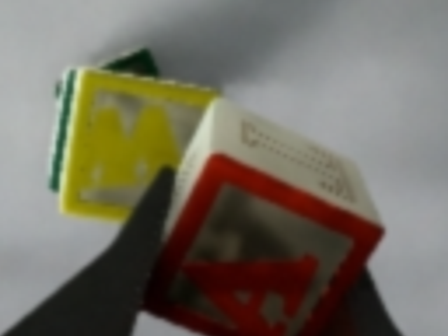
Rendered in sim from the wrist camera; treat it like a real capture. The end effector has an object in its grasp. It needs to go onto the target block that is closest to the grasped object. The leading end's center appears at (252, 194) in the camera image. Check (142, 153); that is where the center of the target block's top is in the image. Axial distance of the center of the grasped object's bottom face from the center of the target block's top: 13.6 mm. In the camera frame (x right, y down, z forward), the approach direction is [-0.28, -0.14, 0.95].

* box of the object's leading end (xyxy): [149, 92, 358, 285]
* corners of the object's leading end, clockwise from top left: (215, 92), (358, 159), (285, 285), (149, 228)
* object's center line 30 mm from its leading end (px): (259, 271)
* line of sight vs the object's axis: 23.3°
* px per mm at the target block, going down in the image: 4.9
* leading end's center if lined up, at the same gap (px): (150, 162)
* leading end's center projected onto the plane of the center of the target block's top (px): (235, 182)
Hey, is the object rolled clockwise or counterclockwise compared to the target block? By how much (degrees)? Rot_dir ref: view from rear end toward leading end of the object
clockwise, 14.2°
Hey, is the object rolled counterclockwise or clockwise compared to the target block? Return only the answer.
clockwise
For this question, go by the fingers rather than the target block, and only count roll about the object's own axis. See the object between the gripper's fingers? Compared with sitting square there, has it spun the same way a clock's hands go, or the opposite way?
It has spun the same way as a clock's hands, by 8.8°.
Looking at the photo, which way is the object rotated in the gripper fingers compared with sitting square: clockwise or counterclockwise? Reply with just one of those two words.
clockwise
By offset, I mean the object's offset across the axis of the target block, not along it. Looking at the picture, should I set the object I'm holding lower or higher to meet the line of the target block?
higher
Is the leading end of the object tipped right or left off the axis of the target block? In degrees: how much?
right, 12.7°
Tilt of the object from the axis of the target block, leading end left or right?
right
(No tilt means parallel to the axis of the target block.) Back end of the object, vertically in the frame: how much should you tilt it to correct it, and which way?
12.2°, up
